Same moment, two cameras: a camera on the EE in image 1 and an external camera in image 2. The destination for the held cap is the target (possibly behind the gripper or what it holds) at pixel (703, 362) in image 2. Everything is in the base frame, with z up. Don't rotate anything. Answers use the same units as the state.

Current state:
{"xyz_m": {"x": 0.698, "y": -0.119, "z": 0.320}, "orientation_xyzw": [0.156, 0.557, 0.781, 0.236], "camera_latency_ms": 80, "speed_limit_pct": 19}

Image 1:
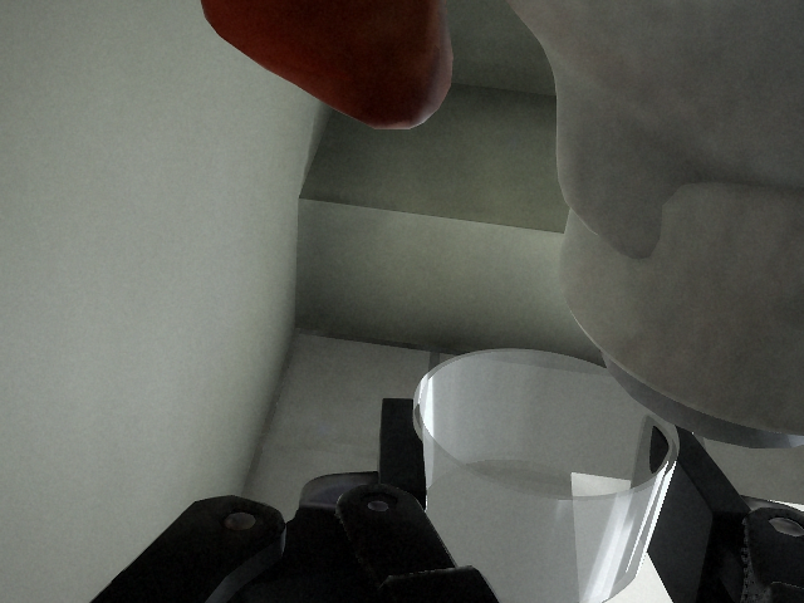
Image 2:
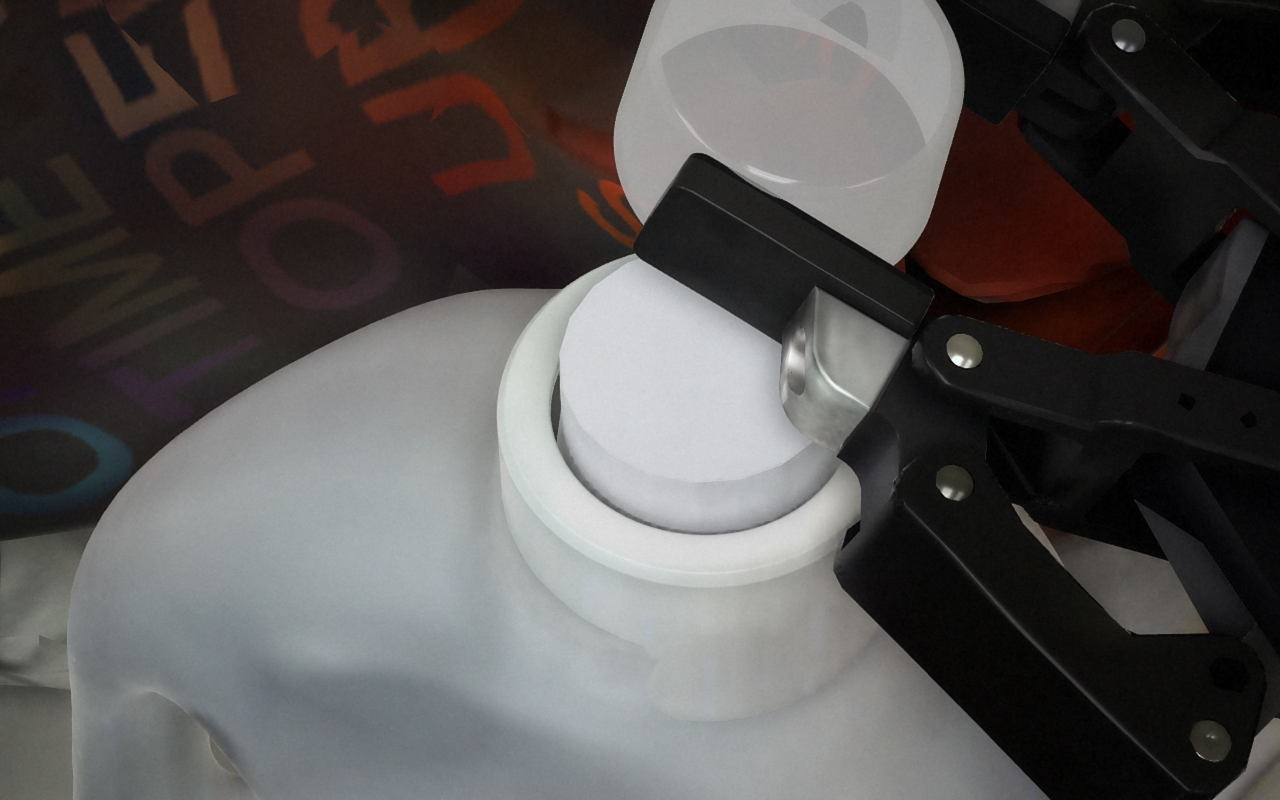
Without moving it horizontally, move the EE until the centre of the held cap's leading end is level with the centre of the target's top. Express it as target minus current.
{"x": 0.000, "y": 0.000, "z": -0.016}
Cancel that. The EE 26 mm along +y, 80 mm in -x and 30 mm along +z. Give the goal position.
{"x": 0.618, "y": -0.093, "z": 0.350}
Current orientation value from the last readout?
[0.156, 0.557, 0.781, 0.236]
